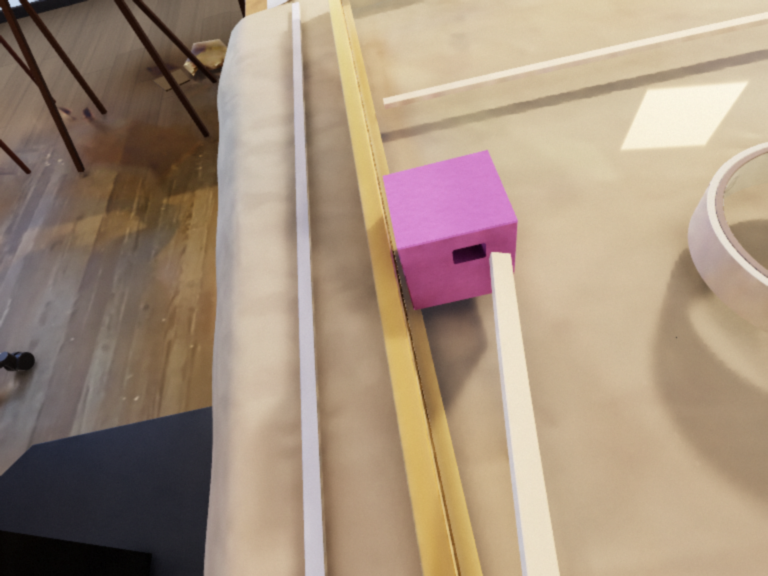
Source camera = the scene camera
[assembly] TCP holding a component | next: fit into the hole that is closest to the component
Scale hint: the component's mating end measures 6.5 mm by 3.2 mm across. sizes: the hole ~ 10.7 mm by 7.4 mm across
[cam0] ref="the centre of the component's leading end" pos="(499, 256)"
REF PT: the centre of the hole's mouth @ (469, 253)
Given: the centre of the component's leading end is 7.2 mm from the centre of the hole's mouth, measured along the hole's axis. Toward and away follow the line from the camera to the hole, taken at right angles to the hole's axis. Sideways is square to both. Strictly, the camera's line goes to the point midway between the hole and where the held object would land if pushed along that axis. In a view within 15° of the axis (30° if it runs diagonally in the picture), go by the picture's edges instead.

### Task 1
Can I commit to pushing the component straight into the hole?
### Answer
No. Swing the component's tail end 8° right and 10° away from the camera, pivoting on its leading end. Twist it 14° counterclockwise, as seen from its tail end. Move the component 8.4 mm left and 3.2 mm away from the camera. Then push it straight in.
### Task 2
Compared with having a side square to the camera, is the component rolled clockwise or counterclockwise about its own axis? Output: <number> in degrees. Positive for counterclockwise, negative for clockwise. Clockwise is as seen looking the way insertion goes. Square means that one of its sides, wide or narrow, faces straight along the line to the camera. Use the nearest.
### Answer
-20
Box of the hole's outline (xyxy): [452, 242, 486, 264]
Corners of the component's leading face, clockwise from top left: (491, 251), (511, 253), (508, 260), (488, 259)
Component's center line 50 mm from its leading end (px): (525, 408)
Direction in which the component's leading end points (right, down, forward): [0.06, -0.73, 0.68]
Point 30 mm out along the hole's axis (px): (495, 334)
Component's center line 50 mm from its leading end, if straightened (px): (559, 417)
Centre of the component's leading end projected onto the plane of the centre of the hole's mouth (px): (493, 238)
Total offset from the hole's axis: 9.0 mm
